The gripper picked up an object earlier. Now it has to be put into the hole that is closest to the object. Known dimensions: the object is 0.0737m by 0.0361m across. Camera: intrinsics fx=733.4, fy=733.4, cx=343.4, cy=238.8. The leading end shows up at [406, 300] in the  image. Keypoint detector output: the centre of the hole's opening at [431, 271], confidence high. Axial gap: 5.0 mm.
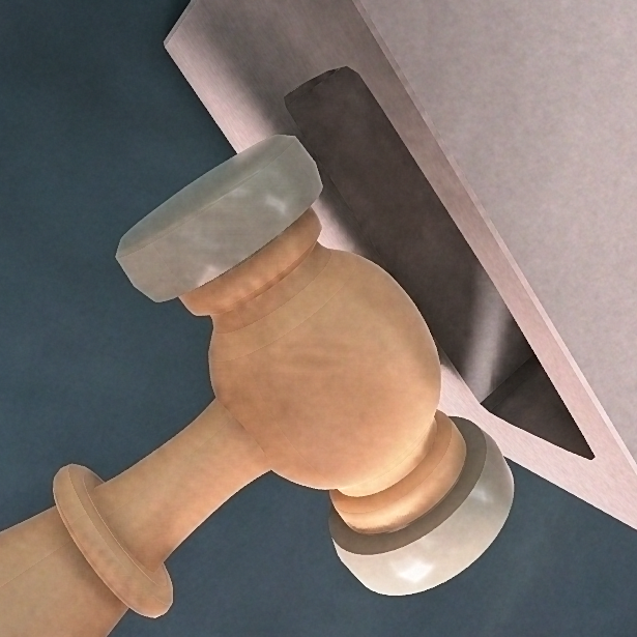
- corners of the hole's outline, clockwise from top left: [276, 96], [355, 57], [607, 470], [480, 409]
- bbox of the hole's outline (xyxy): [276, 57, 607, 470]
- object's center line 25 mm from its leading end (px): [293, 392]
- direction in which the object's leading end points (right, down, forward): [0.77, -0.58, 0.27]
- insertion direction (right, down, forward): [0.76, -0.59, 0.27]
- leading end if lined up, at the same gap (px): [409, 289]
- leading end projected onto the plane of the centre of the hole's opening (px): [427, 282]

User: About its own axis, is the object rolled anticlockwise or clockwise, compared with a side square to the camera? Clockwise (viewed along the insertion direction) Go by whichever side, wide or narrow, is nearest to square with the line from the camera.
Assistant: clockwise

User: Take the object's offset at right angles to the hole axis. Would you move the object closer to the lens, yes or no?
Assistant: Yes

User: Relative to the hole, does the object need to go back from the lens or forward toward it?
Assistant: Forward toward the lens, 5.2 mm.

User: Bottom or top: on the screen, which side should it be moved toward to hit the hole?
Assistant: top

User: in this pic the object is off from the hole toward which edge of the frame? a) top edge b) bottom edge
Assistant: b

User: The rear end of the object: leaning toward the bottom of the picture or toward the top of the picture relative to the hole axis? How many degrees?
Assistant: 0°

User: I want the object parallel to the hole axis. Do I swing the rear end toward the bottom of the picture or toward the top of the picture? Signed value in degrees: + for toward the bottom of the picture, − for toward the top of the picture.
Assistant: 0
